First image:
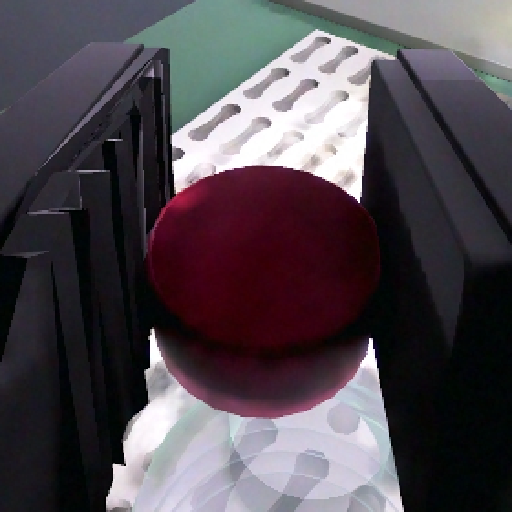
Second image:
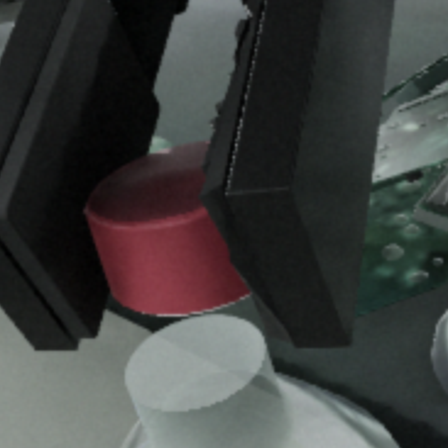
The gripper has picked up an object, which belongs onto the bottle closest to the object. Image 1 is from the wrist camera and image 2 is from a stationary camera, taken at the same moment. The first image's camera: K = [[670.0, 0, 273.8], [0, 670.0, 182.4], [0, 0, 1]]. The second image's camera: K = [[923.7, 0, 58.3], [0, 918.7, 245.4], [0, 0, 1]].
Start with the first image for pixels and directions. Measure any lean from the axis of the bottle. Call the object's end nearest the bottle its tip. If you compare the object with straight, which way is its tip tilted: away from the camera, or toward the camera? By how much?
Away from the camera, 5.1 degrees

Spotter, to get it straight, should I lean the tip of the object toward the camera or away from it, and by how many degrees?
Toward the camera, 5.1°

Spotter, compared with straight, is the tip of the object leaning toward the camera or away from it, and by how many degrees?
Away from the camera, 5.1°

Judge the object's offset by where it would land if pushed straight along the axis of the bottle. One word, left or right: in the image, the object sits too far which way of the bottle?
left

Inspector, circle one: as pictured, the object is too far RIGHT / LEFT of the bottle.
Left

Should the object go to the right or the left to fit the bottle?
It should go to the right.

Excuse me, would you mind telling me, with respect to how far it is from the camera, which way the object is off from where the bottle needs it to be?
Too far from the camera

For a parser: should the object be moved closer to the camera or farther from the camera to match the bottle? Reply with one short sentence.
It should be moved closer to the camera.

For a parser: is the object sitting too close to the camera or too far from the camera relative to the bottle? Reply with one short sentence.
It is too far from the camera.
